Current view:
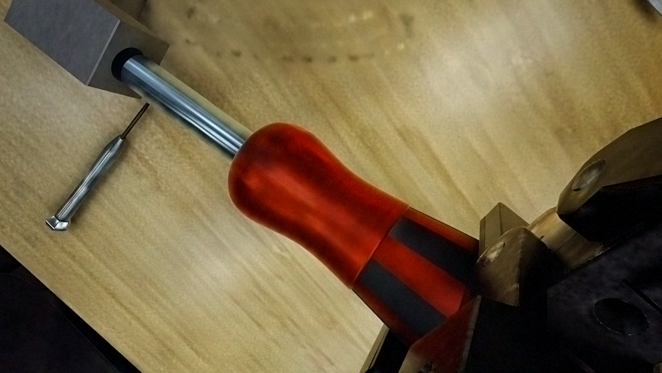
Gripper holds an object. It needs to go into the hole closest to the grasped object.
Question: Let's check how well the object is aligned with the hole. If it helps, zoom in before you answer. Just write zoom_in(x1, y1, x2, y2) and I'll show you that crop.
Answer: zoom_in(80, 10, 210, 140)
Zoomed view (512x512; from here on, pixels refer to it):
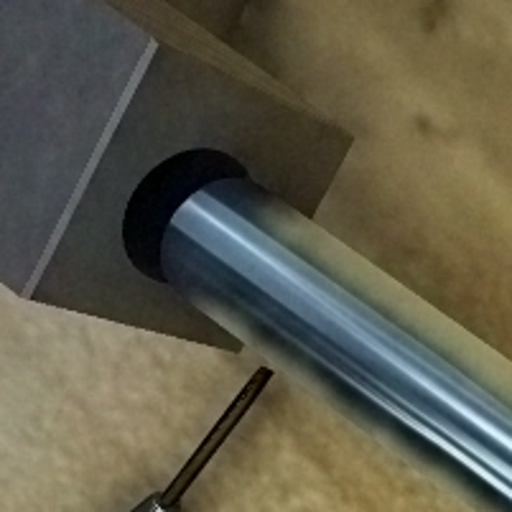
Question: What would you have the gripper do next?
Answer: Move the object 2 mm to the near side. Then guide it straight in.
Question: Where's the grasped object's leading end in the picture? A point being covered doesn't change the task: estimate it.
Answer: [218, 238]
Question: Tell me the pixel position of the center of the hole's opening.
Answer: [191, 217]
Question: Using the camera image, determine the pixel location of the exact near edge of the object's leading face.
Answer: [173, 205]
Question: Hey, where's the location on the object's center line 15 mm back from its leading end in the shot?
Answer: [352, 335]
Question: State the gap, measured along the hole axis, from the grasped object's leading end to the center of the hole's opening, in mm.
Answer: 1 mm
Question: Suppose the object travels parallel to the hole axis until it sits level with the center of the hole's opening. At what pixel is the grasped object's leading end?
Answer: [208, 231]
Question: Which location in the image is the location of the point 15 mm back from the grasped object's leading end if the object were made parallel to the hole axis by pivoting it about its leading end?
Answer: [352, 338]
